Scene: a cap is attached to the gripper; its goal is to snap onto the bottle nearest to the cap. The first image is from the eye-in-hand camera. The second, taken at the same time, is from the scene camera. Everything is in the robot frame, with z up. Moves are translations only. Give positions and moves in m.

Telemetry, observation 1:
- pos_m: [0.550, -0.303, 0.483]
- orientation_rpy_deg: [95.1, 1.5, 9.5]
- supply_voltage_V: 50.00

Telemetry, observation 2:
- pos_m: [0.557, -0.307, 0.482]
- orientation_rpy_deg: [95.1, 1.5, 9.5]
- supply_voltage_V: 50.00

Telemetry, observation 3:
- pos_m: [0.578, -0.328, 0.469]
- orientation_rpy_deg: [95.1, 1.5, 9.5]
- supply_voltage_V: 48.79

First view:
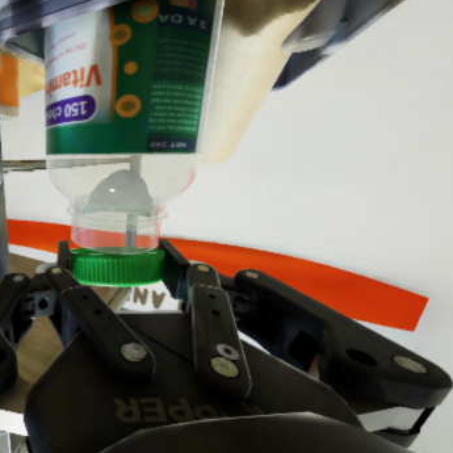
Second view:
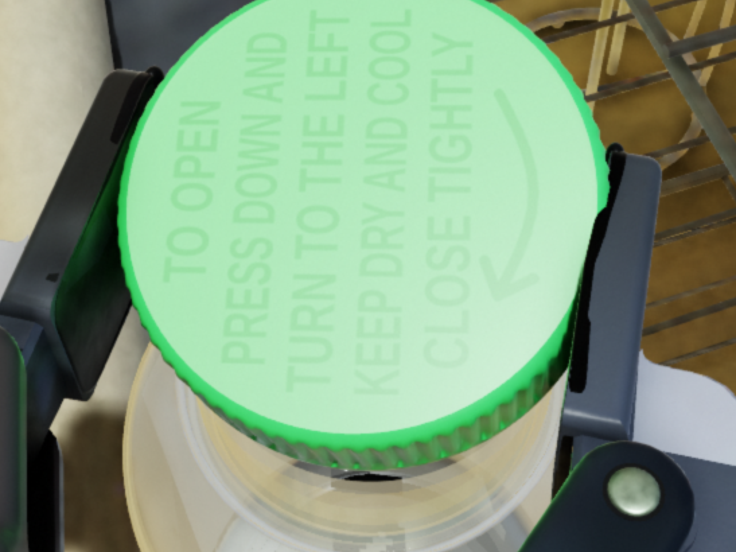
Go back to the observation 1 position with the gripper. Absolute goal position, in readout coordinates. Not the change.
[0.550, -0.303, 0.483]

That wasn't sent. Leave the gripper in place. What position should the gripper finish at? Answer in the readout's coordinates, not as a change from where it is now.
[0.578, -0.328, 0.469]

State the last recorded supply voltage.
48.79 V
